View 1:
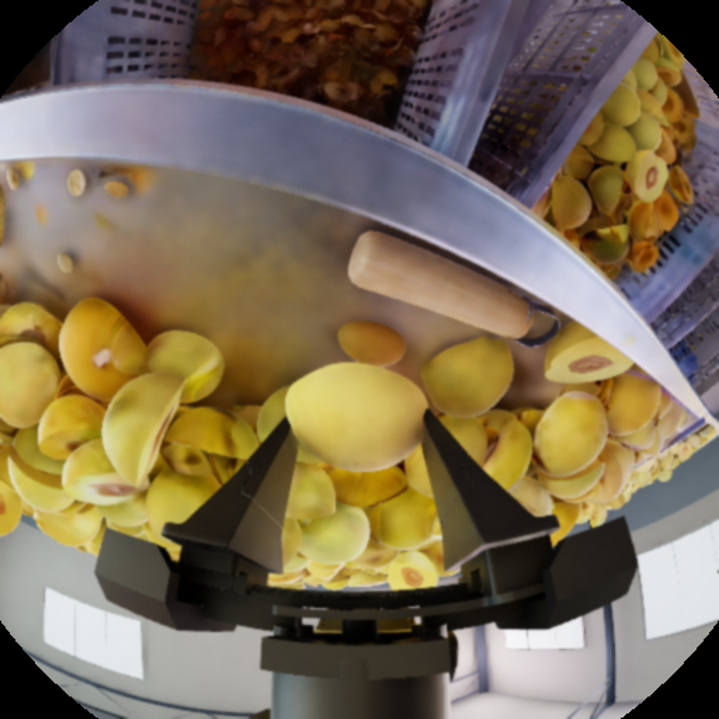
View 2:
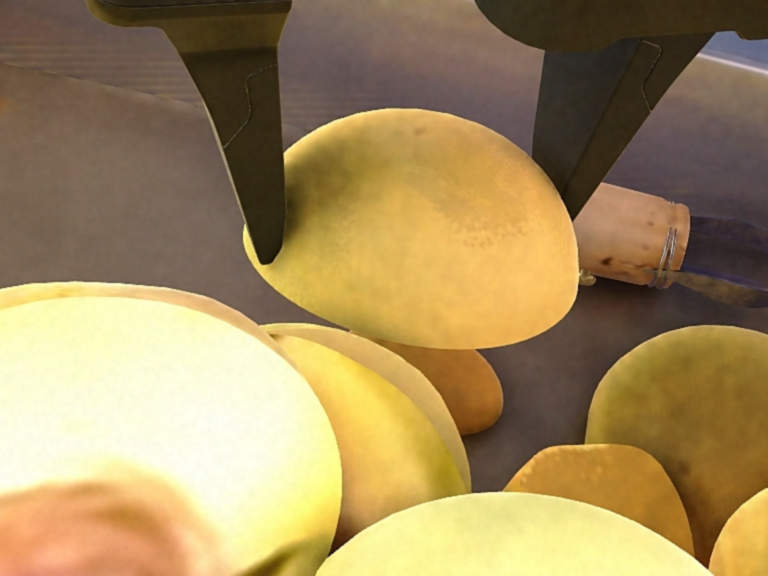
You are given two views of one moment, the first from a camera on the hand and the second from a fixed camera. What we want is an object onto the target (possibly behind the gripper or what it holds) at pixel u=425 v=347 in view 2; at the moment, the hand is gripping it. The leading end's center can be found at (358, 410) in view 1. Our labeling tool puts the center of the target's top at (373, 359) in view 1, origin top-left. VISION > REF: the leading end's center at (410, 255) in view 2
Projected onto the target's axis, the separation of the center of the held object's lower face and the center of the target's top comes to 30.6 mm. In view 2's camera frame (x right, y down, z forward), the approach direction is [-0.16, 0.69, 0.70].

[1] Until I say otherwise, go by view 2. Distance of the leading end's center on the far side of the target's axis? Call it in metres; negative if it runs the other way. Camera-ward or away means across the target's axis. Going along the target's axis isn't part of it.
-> -0.0045

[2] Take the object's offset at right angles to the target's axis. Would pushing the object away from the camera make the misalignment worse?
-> No

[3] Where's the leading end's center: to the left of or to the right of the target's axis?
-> Left

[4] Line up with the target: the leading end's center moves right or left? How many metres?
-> Right, 0.0082 m

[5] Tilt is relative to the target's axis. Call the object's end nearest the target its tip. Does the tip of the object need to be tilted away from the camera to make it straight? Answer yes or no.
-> yes

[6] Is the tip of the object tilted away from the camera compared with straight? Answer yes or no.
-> no

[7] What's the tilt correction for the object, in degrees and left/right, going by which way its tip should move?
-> 4° left

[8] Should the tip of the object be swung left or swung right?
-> It should be swung left.
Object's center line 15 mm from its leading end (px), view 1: (359, 436)
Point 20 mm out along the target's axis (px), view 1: (376, 390)
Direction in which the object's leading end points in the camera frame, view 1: [-0.03, -0.69, 0.73]
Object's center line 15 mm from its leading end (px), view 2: (420, 195)
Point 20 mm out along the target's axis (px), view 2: (442, 285)
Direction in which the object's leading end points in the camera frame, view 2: [-0.12, 0.78, 0.61]
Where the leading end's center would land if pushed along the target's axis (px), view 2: (386, 352)
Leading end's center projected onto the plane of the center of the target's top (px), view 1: (356, 360)
